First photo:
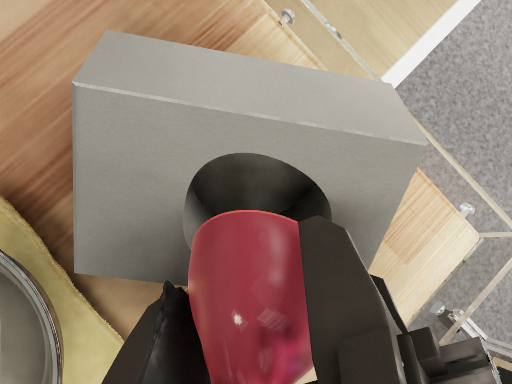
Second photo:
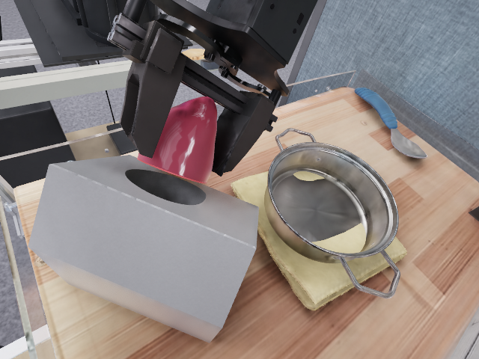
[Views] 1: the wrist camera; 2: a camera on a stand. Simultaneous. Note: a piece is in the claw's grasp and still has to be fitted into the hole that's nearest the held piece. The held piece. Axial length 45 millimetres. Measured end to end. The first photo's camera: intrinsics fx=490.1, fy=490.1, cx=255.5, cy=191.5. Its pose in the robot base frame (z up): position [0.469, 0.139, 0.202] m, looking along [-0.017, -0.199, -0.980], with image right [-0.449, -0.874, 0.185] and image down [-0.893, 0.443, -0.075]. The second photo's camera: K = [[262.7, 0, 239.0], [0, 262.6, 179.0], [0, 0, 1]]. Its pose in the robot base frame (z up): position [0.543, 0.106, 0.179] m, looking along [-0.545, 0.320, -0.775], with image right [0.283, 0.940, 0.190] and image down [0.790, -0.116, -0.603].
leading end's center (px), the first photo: (255, 258)
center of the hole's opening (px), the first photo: (253, 218)
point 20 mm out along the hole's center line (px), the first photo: (255, 268)
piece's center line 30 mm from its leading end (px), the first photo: (258, 355)
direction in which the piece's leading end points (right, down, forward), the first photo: [-0.03, -0.71, 0.70]
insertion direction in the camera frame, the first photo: [-0.03, -0.59, 0.81]
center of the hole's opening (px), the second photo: (169, 185)
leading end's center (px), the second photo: (174, 171)
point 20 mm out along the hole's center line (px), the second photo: (181, 150)
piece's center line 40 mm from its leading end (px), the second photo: (199, 104)
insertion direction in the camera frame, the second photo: [-0.36, 0.92, 0.17]
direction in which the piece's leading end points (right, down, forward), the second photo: [-0.34, 0.94, 0.02]
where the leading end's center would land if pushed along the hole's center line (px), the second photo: (171, 181)
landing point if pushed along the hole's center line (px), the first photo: (254, 245)
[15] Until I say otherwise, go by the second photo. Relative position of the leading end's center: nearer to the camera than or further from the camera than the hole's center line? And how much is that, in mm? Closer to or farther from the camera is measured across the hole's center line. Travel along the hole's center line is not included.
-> further, 10.2 mm
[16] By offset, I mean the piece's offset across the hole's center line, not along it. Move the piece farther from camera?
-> No
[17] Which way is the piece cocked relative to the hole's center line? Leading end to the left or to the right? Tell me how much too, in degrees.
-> left, 1 degree
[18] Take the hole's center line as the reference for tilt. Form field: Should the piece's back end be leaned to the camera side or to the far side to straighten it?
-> The back end should be leaned 9° to the camera side.
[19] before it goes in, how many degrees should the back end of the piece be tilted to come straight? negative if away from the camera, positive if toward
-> +9°
